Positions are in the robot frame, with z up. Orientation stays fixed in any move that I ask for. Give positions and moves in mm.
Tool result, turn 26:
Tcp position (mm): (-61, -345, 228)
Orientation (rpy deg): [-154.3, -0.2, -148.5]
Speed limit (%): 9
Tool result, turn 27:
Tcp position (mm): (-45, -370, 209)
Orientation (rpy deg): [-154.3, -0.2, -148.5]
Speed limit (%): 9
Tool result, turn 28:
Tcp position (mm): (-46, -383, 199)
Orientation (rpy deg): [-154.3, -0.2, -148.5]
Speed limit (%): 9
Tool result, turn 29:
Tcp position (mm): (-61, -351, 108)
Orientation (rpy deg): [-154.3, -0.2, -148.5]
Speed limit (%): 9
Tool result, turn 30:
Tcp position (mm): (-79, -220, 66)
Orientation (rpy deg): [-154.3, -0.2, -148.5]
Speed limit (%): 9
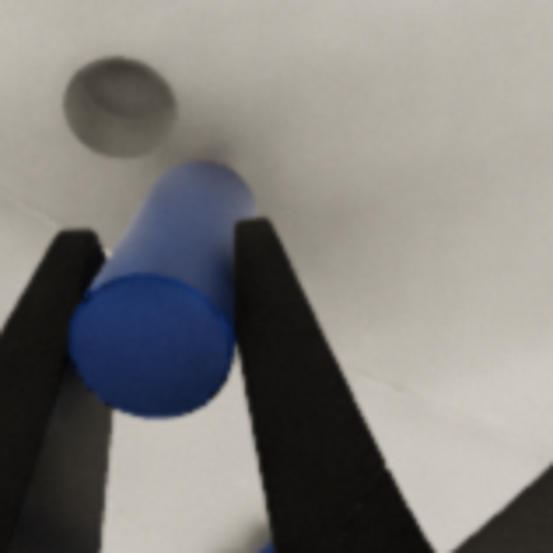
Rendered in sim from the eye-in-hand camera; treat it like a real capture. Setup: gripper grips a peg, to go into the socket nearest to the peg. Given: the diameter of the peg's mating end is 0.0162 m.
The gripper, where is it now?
(-79, -220, 66)

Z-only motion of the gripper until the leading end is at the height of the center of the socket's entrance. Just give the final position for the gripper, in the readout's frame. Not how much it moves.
(-79, -220, 59)

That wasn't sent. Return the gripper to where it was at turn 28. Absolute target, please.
(-46, -383, 199)

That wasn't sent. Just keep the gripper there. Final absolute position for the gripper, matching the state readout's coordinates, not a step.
(-79, -220, 66)
